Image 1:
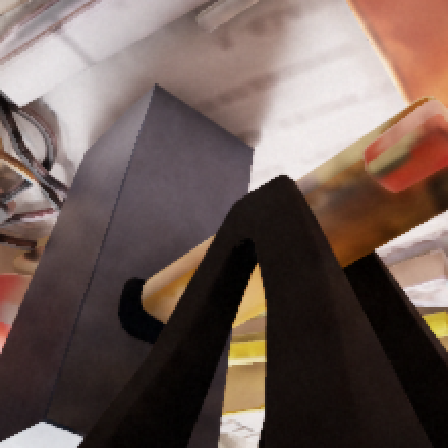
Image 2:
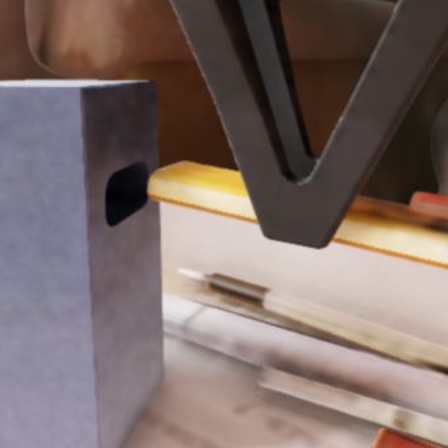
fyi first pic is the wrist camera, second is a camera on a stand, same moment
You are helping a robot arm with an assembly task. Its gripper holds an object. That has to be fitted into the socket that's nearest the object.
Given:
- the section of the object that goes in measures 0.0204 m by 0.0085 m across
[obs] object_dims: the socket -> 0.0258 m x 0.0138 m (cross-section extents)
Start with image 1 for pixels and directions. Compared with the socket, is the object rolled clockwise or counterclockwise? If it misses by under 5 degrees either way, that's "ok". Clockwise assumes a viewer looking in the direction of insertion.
ok
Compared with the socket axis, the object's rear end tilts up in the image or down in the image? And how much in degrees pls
Up, 1.4 degrees
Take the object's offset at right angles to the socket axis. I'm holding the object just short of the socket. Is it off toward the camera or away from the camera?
It's off toward the camera.
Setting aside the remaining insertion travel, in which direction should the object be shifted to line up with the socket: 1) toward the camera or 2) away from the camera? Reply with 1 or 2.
2
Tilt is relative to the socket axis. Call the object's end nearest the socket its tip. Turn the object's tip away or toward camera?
away
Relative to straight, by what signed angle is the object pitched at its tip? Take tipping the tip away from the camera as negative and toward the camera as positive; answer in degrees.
+7.7°
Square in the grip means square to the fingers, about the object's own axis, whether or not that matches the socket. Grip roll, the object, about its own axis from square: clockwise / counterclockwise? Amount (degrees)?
Clockwise, 1.5 degrees
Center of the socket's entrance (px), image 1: (165, 319)
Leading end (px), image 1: (170, 316)
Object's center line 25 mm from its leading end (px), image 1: (249, 268)
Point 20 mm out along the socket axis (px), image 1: (216, 290)
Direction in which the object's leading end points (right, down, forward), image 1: [-0.71, 0.57, 0.42]
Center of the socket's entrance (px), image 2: (129, 191)
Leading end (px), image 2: (161, 177)
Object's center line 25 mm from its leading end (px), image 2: (250, 196)
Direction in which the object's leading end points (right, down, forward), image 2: [-0.93, -0.16, 0.34]
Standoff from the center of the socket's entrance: 8 mm
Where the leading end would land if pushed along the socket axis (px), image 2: (134, 176)
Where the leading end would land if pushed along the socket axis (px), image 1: (150, 328)
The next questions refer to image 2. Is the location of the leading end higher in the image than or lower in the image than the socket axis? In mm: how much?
Higher, 4 mm
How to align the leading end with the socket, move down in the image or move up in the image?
Down
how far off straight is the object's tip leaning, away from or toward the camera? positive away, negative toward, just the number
+2.5°
